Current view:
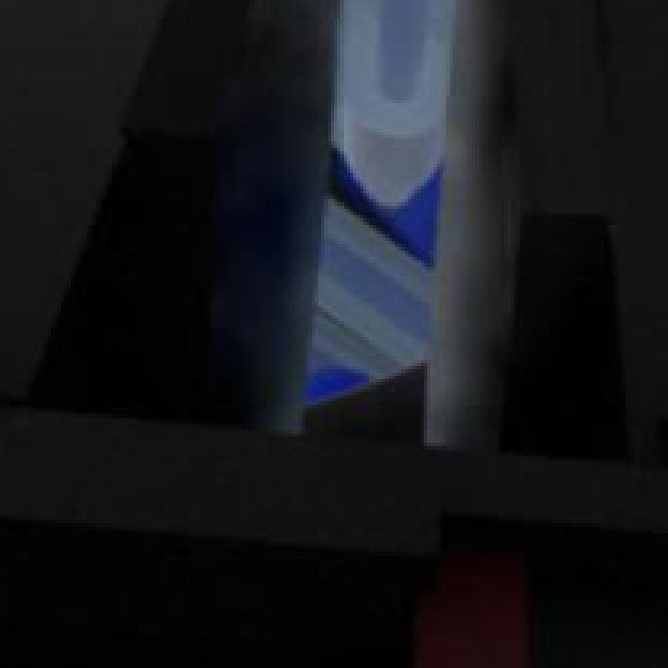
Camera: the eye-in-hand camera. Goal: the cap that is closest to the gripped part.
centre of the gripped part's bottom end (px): (387, 213)
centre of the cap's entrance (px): (336, 427)
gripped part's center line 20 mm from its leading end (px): (396, 108)
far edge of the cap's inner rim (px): (343, 377)
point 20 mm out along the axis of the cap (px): (351, 319)
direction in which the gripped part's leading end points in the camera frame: [-0.01, 0.42, 0.91]
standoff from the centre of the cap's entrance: 21 mm
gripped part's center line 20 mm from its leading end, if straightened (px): (406, 83)
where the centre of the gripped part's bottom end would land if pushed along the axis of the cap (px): (369, 334)

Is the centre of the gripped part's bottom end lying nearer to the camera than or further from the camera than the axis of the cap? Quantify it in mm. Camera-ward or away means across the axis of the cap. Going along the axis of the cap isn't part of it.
7 mm further

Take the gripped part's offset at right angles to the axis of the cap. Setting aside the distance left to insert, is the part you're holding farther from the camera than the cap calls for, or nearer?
Farther

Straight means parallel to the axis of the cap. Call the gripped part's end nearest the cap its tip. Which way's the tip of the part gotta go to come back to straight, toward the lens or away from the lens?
Toward

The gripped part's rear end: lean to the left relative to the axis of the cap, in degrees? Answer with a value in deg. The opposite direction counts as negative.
1

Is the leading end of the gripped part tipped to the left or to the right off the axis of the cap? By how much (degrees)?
1 deg right
